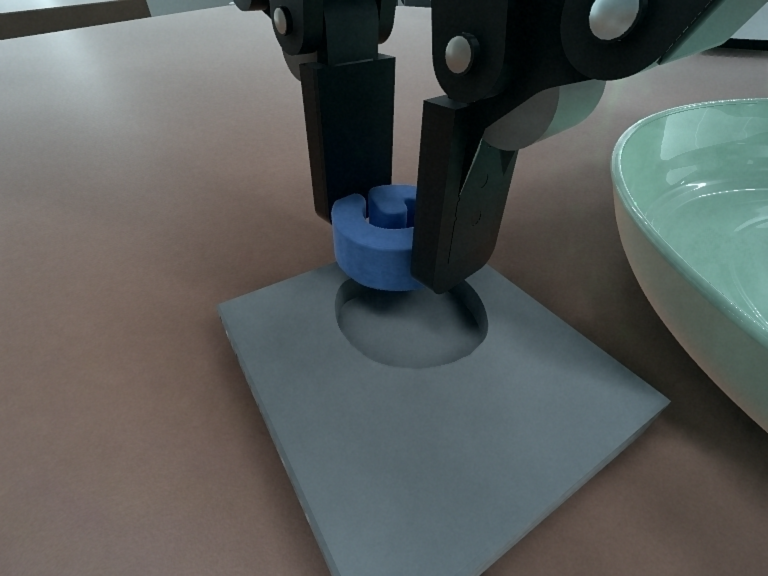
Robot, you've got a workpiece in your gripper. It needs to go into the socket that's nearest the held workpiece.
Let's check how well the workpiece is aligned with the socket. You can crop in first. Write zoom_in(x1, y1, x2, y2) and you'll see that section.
zoom_in(300, 160, 560, 420)
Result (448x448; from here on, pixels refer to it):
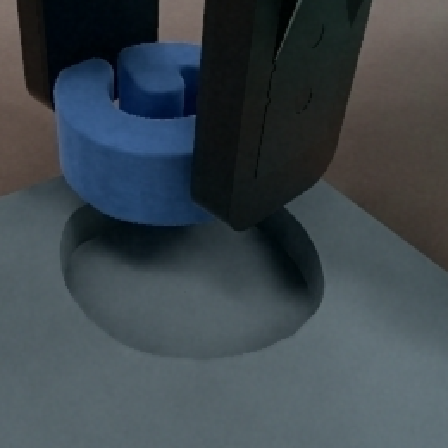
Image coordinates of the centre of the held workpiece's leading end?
(161, 161)
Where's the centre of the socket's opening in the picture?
(187, 255)
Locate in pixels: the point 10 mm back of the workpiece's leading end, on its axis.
(163, 104)
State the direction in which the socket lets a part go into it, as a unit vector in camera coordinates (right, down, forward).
[0.00, 0.75, 0.66]
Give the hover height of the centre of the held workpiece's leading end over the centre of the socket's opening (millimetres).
2
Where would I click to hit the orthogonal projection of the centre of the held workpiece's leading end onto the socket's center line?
(188, 243)
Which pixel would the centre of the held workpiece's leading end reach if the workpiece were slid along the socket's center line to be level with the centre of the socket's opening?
(161, 173)
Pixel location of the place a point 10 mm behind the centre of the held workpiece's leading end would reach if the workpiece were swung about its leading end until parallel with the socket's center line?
(163, 104)
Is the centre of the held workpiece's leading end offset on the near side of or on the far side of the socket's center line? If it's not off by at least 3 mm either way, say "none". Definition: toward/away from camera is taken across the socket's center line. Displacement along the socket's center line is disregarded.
Far side
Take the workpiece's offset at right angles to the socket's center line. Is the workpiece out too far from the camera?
Yes
